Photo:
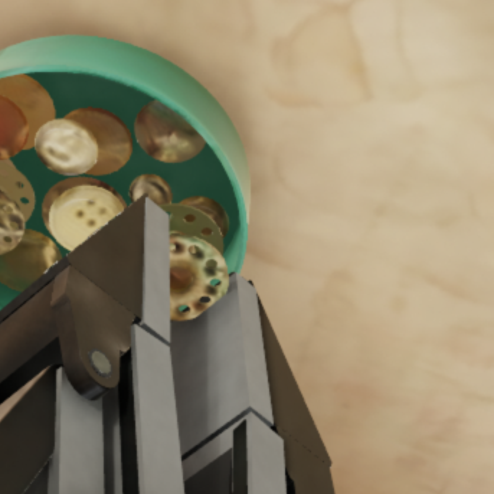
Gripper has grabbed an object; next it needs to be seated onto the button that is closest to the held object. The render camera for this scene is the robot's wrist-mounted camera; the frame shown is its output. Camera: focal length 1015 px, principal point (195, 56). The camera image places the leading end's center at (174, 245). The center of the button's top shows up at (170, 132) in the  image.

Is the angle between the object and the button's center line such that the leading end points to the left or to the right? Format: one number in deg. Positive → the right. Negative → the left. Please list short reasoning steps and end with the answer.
Leading end at (174, 245)
10 mm back along its center line: (174, 275)
If it were straight, that would be at (167, 275)
The difference has a component of 6.7 px to the right
At about 5.1 px/mm, that's 6.7 / 5.1 = 1.3 mm
Its back end leans asin(1.3 / 10) = 7° that way, so its leading end points to the left
Answer: -7
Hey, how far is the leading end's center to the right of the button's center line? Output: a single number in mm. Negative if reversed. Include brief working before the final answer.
Leading end at (174, 245), button at (170, 132)
Gap along the axis ≈ 39.9 mm
Pushed straight on, it lands at (194, 145)
Its miss has a component of 26.2 px to the right
Scale that way ≈ 4.17 px/mm
Offset = 26.2 / 4.17 = 6.3 mm
Answer: 6.3
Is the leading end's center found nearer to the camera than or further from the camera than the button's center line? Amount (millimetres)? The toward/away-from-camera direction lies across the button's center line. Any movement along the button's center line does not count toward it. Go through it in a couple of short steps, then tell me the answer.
Leading end at (174, 245), button at (170, 132)
Gap along the axis ≈ 39.9 mm
Pushed straight on, it lands at (194, 145)
Its miss has a component of 7.4 px further from the camera
Scale that way ≈ 3.59 px/mm
Offset = 7.4 / 3.59 = 2.1 mm
Answer: Further, 2.1 mm
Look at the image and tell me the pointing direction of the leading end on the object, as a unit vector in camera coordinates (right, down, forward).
[-0.03, -0.44, 0.90]
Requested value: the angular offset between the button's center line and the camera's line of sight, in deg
31°
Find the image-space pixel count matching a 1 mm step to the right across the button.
4.2
